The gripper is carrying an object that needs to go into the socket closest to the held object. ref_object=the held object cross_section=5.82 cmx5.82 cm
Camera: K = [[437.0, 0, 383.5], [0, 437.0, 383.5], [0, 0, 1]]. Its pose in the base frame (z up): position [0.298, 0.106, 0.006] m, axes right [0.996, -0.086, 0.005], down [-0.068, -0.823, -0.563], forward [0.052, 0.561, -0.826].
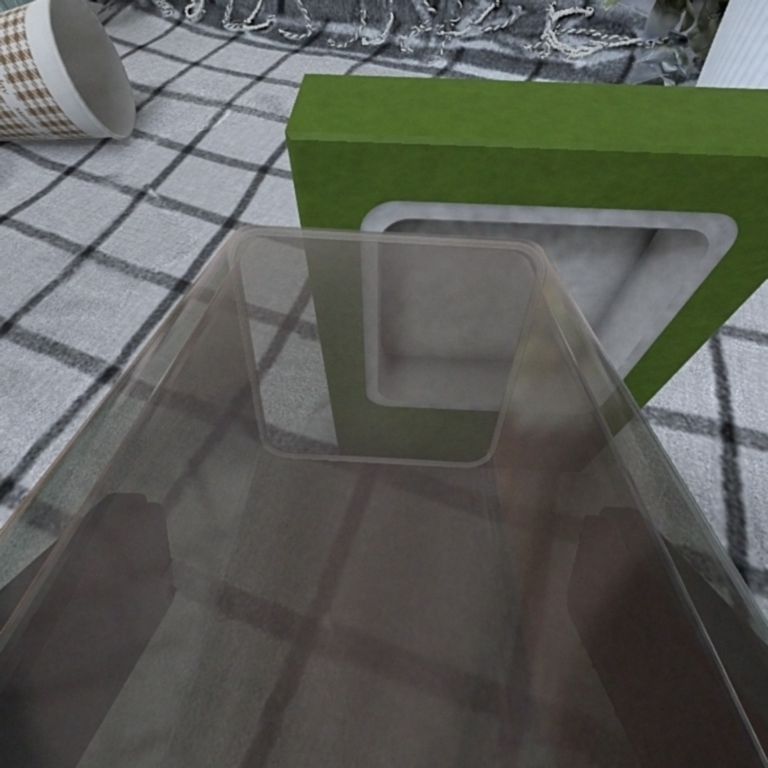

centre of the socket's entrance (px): [507, 336]
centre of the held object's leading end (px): [382, 367]
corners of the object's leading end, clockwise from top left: [221, 221], [556, 240], [491, 467], [262, 455]
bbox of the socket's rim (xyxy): [377, 217, 724, 409]
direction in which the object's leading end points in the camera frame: [0.03, -0.60, 0.80]
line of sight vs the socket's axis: 50°
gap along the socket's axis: 10.6 mm
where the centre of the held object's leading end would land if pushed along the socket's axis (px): [384, 330]
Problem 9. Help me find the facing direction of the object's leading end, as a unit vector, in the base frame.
[0.11, 0.94, -0.32]
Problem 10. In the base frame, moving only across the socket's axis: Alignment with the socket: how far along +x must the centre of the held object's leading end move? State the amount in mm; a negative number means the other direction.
27.8
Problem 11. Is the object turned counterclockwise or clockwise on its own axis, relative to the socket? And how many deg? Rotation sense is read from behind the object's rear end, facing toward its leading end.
1° clockwise
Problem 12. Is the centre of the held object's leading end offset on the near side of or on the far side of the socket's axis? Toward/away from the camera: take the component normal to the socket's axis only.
near side
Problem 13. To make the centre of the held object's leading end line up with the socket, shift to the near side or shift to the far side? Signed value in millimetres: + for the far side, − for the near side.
4.6
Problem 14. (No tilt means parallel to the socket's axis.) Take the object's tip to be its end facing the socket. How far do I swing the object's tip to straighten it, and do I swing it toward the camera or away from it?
18°, toward the camera
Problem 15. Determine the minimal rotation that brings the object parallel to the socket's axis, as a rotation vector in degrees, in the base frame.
[18, -2, -1]
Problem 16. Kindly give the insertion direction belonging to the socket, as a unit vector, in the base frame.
[0.13, 0.99, 0.00]
